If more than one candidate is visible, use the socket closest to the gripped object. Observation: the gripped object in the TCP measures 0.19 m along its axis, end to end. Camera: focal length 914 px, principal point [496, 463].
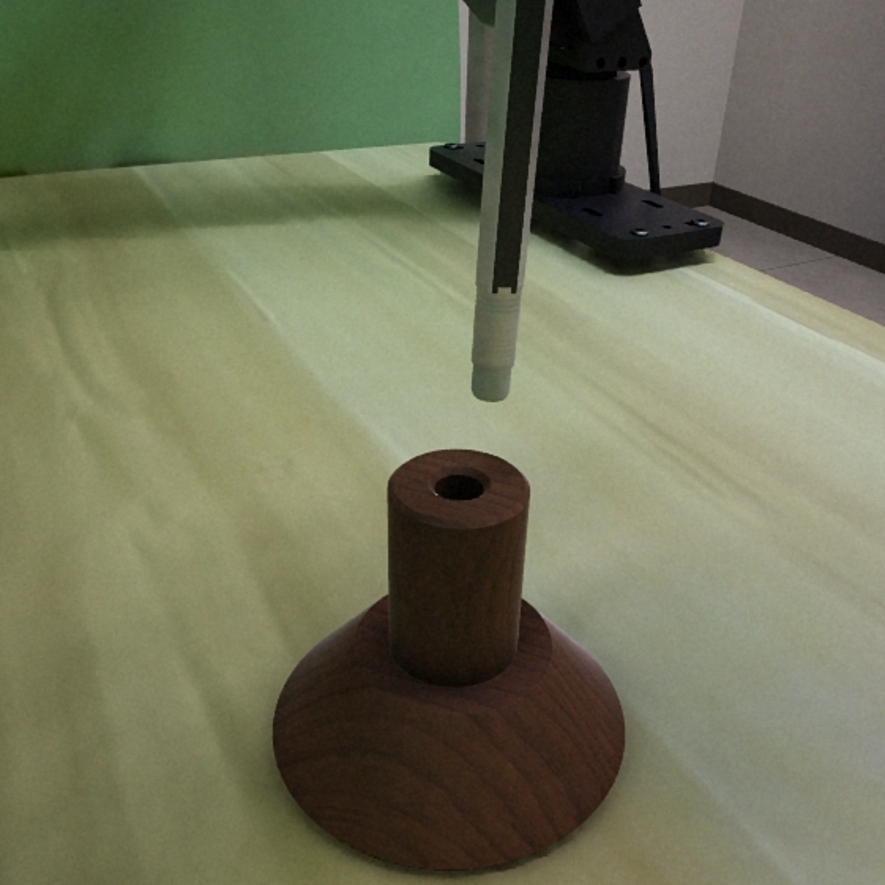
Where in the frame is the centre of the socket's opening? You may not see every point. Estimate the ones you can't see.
[459, 482]
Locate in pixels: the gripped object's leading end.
[489, 395]
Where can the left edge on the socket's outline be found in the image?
[430, 481]
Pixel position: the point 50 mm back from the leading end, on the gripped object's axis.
[517, 86]
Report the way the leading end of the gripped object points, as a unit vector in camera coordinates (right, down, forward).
[-0.08, 0.85, 0.53]
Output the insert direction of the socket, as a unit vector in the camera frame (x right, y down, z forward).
[-0.05, 0.85, 0.52]
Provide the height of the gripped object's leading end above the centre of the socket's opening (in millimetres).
17.4 mm
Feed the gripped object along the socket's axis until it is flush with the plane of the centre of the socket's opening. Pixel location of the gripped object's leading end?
[485, 480]
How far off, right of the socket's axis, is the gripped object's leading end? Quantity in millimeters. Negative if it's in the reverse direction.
+4.7
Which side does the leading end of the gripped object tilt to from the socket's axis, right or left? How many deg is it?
left, 2 degrees
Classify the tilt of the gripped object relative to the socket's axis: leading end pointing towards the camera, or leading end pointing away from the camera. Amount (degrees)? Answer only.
0 degrees
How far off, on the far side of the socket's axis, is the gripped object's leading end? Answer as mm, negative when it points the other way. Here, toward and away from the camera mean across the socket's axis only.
+1.1
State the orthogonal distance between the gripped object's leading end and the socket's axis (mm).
4.8 mm
